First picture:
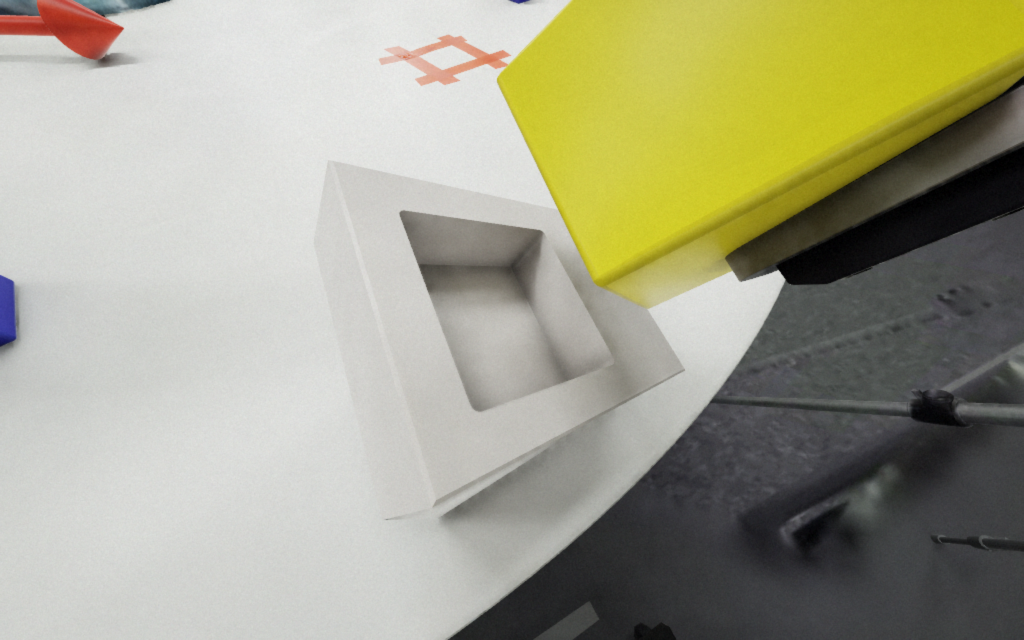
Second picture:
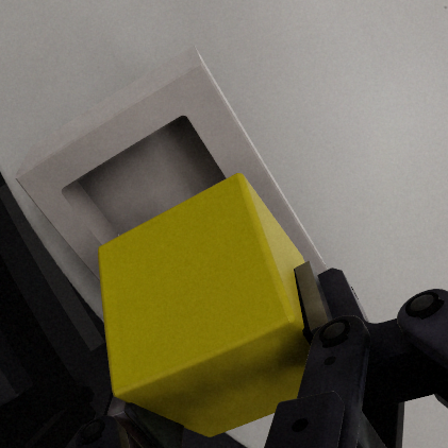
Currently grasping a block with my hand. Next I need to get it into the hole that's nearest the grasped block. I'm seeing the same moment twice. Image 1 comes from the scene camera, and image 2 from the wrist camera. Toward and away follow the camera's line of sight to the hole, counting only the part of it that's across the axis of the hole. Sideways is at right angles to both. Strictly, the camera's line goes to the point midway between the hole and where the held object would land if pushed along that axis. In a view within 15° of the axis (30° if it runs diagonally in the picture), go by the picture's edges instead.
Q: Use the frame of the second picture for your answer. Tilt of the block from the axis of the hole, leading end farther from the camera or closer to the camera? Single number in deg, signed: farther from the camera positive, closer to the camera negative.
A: -18
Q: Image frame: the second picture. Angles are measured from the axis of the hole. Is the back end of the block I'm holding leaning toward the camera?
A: No.
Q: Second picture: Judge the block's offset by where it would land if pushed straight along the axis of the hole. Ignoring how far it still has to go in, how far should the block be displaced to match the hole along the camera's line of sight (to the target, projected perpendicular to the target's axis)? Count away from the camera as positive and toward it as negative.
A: -6 mm
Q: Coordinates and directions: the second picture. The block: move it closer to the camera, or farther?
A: Closer
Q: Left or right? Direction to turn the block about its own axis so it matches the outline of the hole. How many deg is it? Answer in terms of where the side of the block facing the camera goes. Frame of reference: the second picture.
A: 0°
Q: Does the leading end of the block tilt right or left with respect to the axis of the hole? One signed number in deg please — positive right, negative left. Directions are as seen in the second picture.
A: -4
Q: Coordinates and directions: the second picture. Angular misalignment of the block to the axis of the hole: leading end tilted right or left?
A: Left
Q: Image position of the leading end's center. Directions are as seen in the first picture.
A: (583,215)
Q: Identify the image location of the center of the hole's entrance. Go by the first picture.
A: (518,294)
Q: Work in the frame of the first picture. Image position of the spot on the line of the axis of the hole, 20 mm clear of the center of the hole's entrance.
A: (569,244)
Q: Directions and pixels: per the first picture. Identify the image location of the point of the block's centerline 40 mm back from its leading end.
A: (767,92)
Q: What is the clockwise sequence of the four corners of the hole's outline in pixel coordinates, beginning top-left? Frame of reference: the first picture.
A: (397,209), (543,230), (616,363), (473,414)
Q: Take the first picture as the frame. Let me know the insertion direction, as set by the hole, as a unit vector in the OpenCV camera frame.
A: [-0.54, 0.50, 0.68]
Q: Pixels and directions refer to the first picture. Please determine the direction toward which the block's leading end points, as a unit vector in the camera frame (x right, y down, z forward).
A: [-0.78, 0.44, 0.46]
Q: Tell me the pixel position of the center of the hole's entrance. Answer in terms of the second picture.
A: (161,210)
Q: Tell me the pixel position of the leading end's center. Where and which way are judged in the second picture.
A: (205,252)
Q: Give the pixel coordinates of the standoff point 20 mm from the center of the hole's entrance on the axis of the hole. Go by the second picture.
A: (163,240)
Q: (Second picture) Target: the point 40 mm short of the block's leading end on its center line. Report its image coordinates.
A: (237,362)
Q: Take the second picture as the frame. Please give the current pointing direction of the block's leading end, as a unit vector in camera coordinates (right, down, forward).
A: [-0.29, -0.59, 0.75]
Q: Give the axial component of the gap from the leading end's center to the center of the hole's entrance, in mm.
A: 21 mm
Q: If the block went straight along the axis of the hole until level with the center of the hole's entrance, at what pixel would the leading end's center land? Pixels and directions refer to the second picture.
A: (199,220)
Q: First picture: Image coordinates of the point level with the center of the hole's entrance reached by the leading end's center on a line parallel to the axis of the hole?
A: (532,267)
